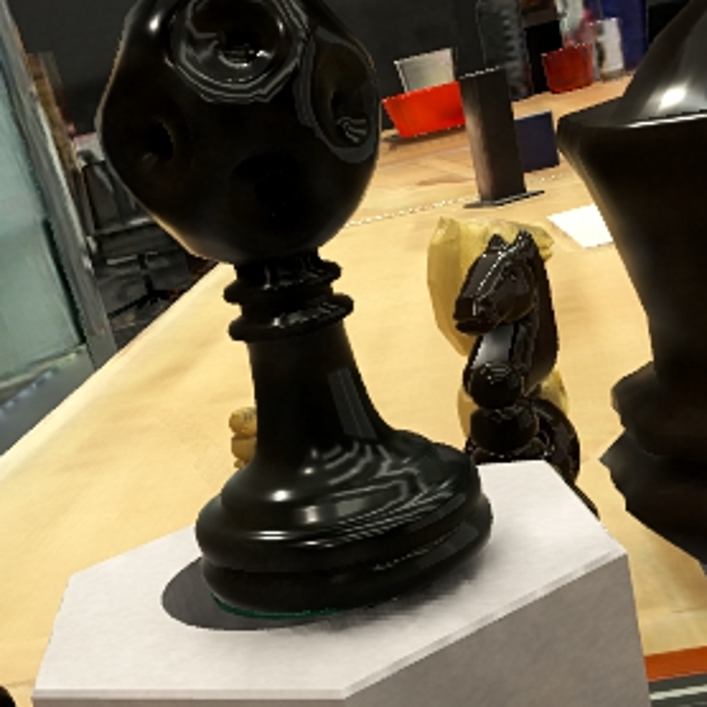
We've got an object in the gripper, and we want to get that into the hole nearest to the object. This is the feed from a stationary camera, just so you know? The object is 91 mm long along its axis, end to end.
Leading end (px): [350, 558]
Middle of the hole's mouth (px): [315, 562]
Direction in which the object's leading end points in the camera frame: [0.23, 0.90, 0.36]
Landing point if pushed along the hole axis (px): [353, 570]
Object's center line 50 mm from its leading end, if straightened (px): [233, 68]
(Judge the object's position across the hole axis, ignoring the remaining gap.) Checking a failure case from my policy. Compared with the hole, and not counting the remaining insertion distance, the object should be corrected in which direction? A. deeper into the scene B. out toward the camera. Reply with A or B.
A
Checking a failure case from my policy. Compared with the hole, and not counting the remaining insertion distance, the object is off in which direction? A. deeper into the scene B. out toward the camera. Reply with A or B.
B
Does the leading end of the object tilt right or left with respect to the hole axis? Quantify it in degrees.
0 deg
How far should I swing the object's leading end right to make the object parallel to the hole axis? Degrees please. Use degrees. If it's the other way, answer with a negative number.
0
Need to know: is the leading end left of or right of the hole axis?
Right
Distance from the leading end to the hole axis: 6.8 mm
